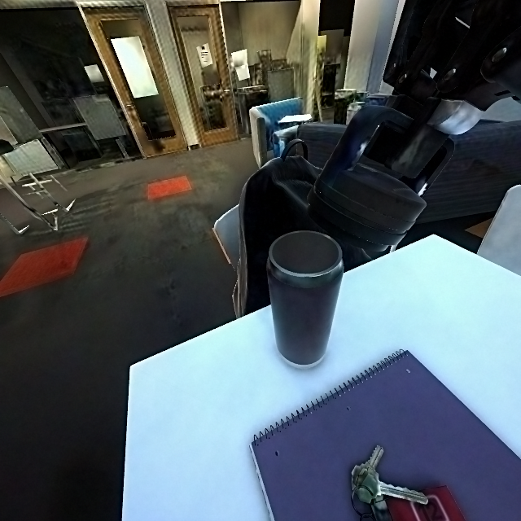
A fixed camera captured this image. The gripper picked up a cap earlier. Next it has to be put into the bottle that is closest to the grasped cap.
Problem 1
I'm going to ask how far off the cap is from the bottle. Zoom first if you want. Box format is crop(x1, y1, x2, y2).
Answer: crop(220, 60, 500, 340)
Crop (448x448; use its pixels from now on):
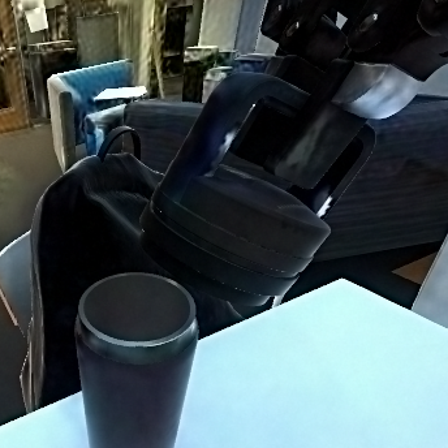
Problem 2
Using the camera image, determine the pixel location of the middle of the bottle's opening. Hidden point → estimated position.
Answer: (135, 304)
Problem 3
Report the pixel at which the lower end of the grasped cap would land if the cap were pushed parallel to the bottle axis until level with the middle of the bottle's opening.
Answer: (189, 329)
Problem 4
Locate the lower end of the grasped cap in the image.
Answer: (201, 263)
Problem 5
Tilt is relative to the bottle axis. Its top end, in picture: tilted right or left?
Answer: right
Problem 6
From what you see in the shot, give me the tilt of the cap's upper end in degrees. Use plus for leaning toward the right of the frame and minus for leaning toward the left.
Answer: 22°
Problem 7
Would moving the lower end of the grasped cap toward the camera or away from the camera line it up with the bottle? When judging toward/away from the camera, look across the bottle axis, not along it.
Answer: away
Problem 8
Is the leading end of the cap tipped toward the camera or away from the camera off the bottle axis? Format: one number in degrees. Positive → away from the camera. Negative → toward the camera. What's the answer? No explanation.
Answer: -12
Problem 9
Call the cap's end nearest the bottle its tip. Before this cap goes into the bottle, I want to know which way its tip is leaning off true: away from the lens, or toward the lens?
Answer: Toward the lens
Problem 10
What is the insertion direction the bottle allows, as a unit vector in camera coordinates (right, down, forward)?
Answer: [0.11, 0.74, 0.66]
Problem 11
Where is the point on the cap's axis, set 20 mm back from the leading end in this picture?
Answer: (224, 228)
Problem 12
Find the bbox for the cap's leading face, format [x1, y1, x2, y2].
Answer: [139, 230, 266, 306]
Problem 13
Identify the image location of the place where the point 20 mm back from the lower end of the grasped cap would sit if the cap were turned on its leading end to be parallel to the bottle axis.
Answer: (208, 227)
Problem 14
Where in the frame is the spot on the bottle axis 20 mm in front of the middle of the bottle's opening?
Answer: (136, 280)
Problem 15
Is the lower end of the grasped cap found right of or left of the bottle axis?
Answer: right
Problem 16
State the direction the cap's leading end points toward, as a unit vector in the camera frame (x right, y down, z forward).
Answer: [-0.31, 0.76, 0.57]
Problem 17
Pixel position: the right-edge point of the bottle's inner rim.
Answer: (190, 309)
